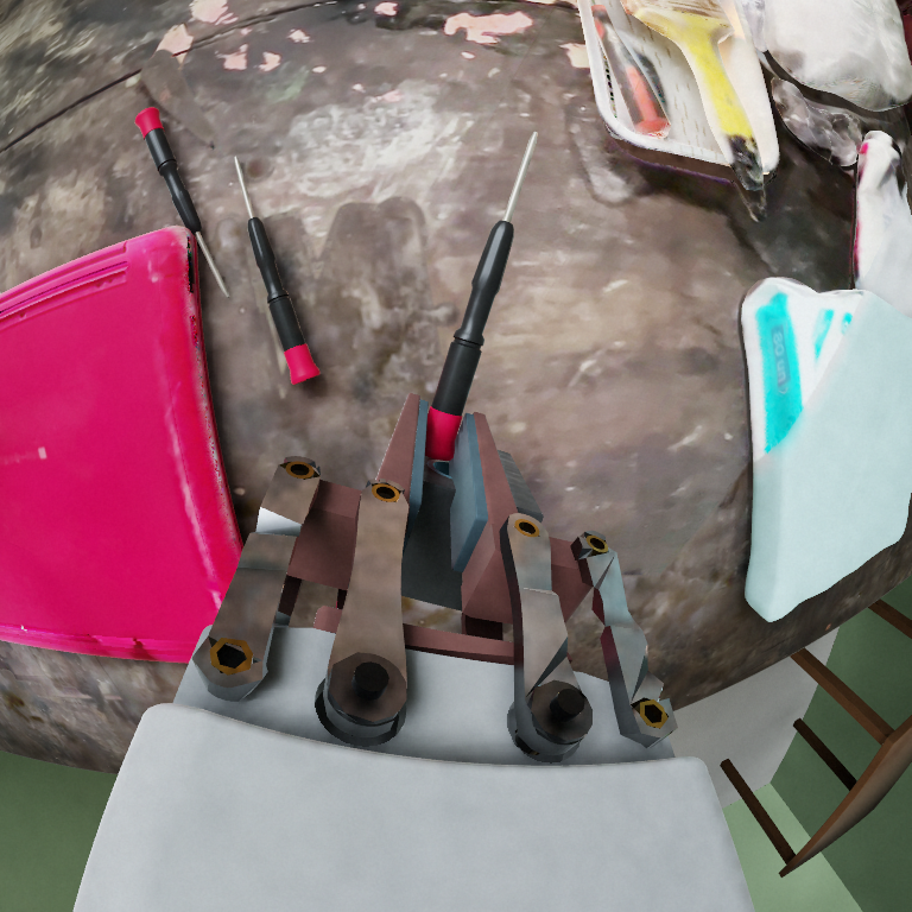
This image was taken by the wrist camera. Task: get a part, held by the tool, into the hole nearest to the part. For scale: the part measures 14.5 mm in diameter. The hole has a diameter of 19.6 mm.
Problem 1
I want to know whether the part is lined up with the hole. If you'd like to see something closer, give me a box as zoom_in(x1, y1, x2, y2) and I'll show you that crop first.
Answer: zoom_in(340, 290, 560, 510)
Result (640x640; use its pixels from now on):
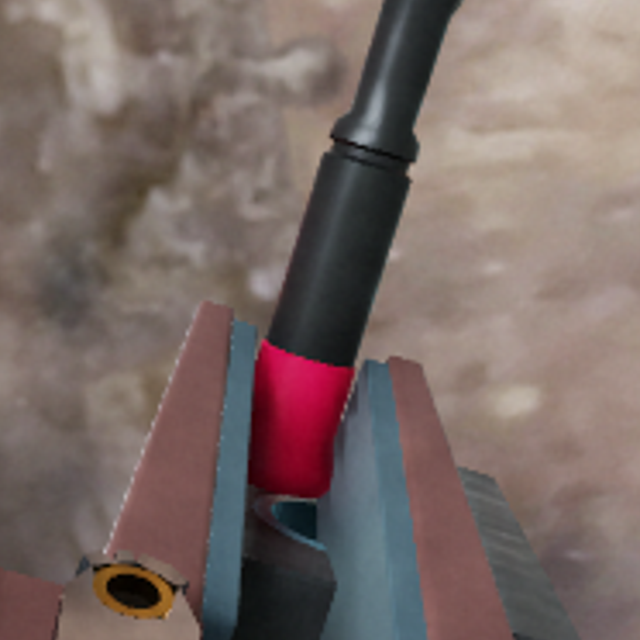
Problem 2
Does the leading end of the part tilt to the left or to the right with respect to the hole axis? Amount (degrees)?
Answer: 1 degree left
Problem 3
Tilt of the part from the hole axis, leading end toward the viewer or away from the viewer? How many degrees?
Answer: 1 degree away
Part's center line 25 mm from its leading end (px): [332, 279]
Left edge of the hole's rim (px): [270, 507]
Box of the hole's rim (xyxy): [270, 501, 424, 562]
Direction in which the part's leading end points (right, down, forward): [-0.29, 0.93, 0.23]
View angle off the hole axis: 76 degrees
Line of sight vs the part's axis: 76 degrees
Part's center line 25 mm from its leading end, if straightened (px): [330, 278]
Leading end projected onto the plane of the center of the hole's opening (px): [263, 505]
